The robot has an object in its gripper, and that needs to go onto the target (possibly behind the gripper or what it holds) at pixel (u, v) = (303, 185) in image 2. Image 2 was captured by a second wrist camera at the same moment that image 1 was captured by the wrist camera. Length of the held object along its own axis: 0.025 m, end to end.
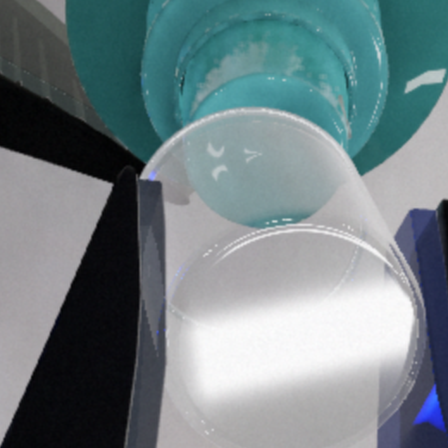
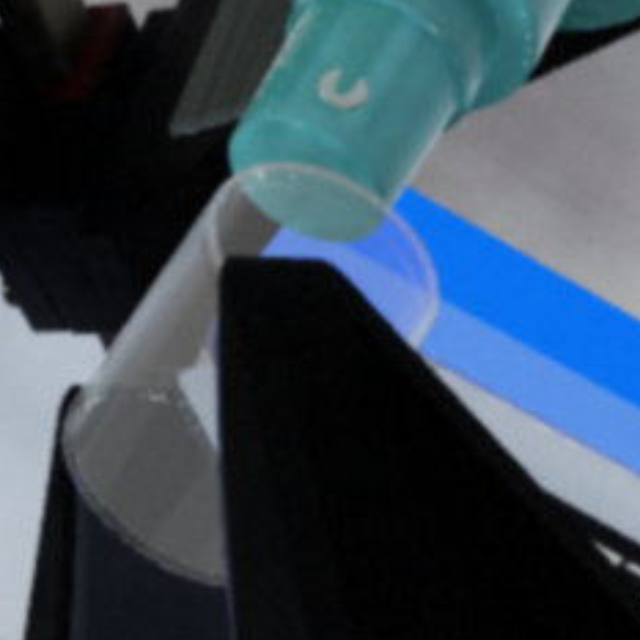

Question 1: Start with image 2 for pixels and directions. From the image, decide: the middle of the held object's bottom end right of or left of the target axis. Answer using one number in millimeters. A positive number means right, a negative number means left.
4.4
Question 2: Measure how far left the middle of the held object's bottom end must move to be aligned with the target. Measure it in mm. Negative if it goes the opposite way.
4.4
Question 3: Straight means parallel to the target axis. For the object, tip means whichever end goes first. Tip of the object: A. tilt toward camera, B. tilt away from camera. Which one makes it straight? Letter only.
A
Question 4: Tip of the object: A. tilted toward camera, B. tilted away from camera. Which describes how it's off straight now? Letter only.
B
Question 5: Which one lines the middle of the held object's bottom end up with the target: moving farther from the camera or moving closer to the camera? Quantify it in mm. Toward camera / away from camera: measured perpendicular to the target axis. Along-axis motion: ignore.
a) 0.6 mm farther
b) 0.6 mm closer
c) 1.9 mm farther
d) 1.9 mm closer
d
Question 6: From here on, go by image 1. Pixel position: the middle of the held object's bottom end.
(248, 222)
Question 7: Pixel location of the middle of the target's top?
(265, 154)
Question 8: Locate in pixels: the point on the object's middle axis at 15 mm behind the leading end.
(273, 288)
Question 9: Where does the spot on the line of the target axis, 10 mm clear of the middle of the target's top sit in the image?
(265, 197)
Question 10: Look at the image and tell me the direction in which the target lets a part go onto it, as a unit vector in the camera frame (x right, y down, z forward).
[0.03, -0.27, 0.96]
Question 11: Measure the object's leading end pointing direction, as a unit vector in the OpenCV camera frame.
[-0.11, -0.22, 0.97]
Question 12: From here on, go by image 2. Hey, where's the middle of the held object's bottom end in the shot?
(321, 262)
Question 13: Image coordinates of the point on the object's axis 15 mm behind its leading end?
(240, 391)
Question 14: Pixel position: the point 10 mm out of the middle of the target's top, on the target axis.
(250, 275)
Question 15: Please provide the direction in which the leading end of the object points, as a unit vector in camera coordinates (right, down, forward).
[0.41, -0.49, 0.77]
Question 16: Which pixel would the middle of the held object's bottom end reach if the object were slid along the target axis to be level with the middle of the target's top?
(343, 223)
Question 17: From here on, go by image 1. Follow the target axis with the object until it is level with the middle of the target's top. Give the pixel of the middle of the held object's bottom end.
(249, 203)
